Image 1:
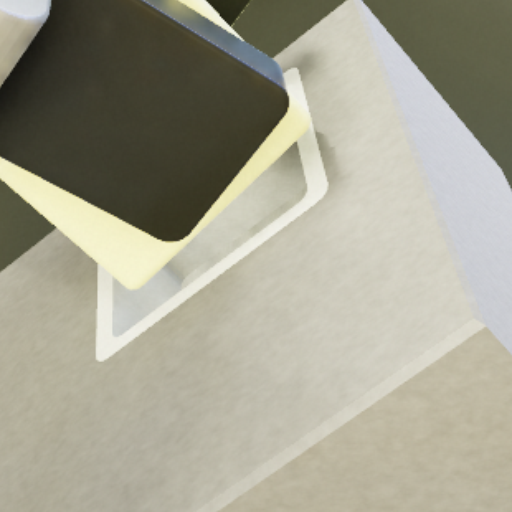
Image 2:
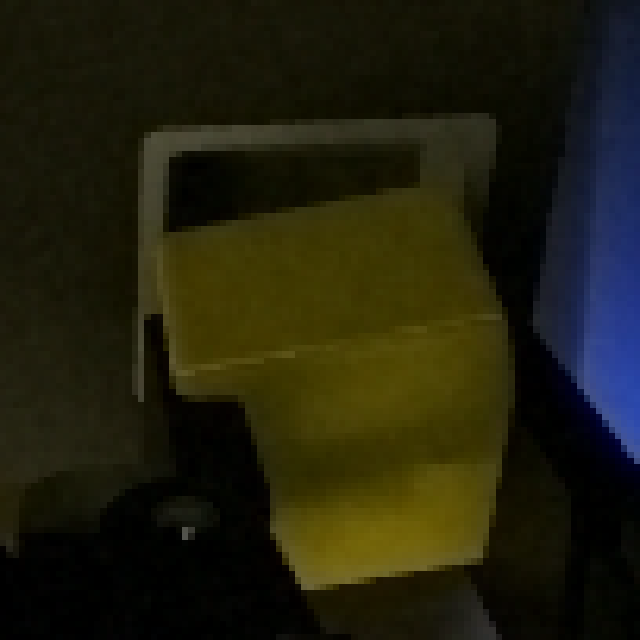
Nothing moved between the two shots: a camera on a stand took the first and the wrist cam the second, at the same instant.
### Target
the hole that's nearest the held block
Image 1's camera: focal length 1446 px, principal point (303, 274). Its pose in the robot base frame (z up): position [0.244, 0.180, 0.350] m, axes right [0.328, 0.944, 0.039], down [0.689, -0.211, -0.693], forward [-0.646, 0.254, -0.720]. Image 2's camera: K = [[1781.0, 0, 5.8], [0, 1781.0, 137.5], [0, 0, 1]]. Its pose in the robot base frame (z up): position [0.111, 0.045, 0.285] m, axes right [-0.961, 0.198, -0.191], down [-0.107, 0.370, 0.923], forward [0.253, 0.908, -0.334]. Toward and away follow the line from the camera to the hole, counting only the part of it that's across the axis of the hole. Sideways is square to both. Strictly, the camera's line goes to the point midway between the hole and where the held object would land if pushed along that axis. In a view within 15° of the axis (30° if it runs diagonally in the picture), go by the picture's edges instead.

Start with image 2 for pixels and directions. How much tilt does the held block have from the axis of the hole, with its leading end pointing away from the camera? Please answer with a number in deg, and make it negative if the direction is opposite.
2
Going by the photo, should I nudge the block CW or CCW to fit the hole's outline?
Nudge it 12° CW.
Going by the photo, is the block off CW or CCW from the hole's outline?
It's off 12° CCW.
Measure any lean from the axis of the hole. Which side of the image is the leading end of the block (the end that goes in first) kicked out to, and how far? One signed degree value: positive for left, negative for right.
-3°
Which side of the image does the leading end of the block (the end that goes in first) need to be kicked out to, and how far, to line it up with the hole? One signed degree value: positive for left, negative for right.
3°
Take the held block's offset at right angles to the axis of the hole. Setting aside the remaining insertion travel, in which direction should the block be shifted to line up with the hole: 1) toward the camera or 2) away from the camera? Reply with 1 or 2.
1
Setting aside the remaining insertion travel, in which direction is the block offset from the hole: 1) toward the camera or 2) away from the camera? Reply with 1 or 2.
2
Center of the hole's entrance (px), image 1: (202, 206)
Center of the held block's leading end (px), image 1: (196, 165)
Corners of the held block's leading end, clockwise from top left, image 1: (90, 199), (249, 47), (319, 124), (135, 299)
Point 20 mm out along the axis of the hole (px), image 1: (85, 88)
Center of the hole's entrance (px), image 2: (309, 266)
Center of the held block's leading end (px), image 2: (319, 317)
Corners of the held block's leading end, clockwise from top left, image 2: (151, 230), (451, 173), (477, 400), (199, 449)
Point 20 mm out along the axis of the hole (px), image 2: (356, 398)
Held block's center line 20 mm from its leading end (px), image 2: (355, 456)
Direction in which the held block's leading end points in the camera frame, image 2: [-0.01, -0.51, 0.86]
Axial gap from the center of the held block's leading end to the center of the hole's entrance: 4.5 mm
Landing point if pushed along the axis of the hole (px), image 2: (309, 290)
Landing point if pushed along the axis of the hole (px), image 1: (221, 190)
